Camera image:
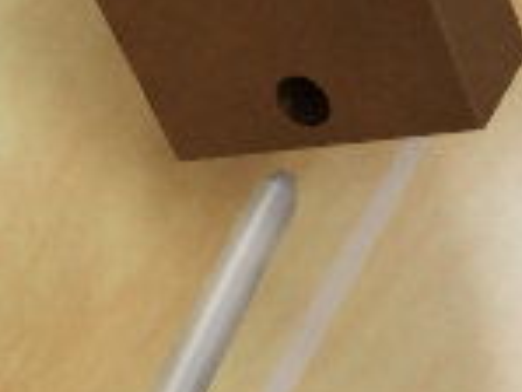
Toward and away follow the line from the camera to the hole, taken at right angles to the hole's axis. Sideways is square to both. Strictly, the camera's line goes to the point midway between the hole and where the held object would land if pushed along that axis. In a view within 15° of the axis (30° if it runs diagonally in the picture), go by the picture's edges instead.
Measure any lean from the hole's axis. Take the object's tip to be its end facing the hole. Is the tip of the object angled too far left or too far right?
Too far left
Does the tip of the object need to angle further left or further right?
Further right
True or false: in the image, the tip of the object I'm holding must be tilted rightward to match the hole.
True
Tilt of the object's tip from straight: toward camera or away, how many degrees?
Toward, 7°
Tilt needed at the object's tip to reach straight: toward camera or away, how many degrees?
Away, 7°
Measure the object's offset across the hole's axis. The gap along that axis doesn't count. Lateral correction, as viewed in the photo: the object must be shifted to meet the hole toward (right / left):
Left
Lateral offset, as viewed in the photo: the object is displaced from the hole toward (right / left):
Right
